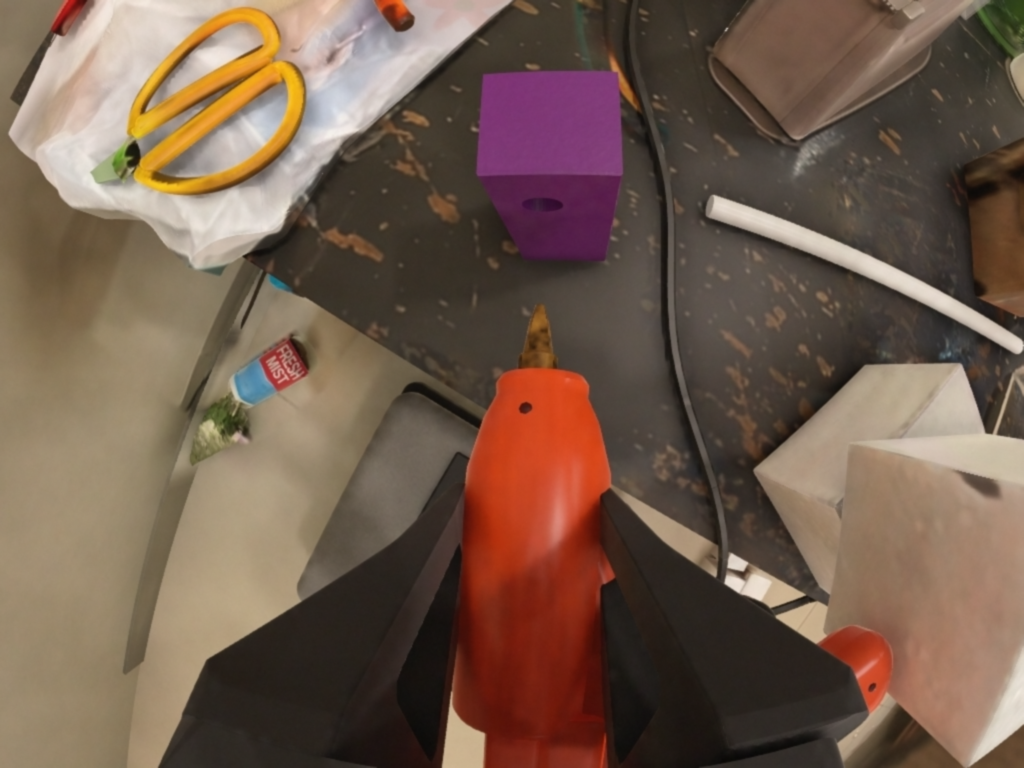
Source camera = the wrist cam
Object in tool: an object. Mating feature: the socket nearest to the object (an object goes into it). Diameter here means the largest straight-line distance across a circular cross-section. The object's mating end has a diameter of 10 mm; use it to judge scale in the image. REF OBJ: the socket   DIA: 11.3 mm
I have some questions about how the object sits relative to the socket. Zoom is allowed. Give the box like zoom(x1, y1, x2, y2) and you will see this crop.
zoom(380, 90, 690, 400)
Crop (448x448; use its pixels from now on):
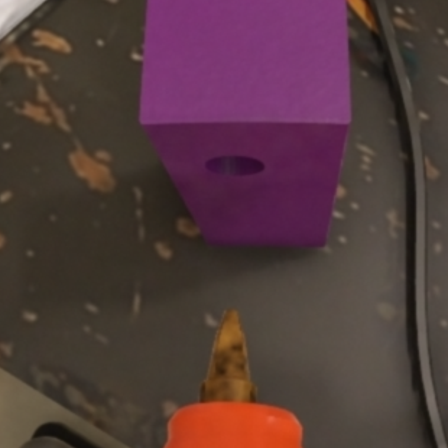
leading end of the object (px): (231,312)
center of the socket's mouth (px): (234,166)
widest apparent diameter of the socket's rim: 60 px
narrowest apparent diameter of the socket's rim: 20 px
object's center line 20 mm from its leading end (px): (226,421)
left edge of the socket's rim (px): (204,165)
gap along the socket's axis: 2.8 cm
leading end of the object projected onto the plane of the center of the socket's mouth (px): (235,161)
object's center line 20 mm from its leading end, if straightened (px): (227,424)
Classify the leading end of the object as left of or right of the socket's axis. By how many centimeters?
0.0 cm
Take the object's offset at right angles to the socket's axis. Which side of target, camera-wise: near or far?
Near.
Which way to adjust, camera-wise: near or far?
Far.
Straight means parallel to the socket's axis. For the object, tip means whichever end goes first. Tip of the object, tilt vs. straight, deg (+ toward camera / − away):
-15°
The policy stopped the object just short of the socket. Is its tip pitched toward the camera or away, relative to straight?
Its tip is pitched away from the camera.
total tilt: 15 degrees
